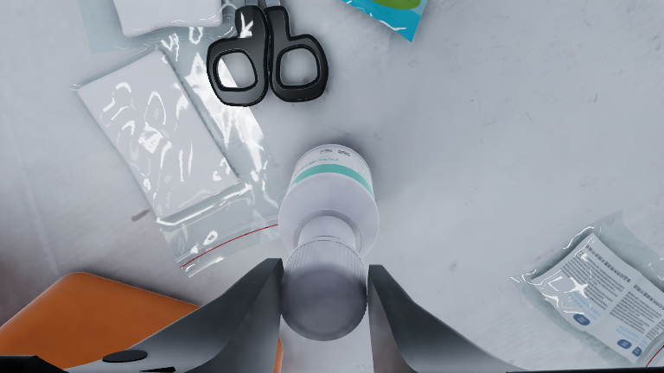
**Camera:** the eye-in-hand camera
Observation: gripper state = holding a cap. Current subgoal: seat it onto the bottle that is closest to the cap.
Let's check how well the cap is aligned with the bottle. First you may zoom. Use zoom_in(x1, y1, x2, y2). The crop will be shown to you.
zoom_in(240, 180, 390, 330)
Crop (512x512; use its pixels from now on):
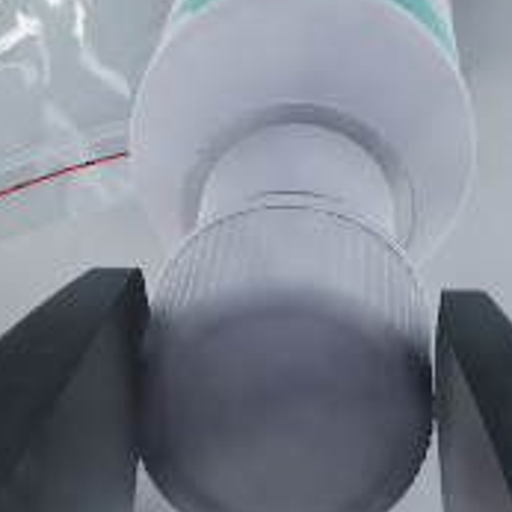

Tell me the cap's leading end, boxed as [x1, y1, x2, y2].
[150, 193, 429, 447]

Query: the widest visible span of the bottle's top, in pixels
210

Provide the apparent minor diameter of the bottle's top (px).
184

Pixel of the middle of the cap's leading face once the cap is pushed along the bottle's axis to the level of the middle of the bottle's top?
(294, 264)

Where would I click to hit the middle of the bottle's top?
(291, 285)

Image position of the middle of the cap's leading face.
(289, 323)

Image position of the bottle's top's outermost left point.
(186, 277)

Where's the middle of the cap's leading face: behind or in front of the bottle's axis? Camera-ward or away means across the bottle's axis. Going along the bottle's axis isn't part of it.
In front

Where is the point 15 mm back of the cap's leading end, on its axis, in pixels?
(283, 394)

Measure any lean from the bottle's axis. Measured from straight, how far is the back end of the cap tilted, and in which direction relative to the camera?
4°, toward the camera

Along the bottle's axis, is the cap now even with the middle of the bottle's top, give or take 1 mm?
No
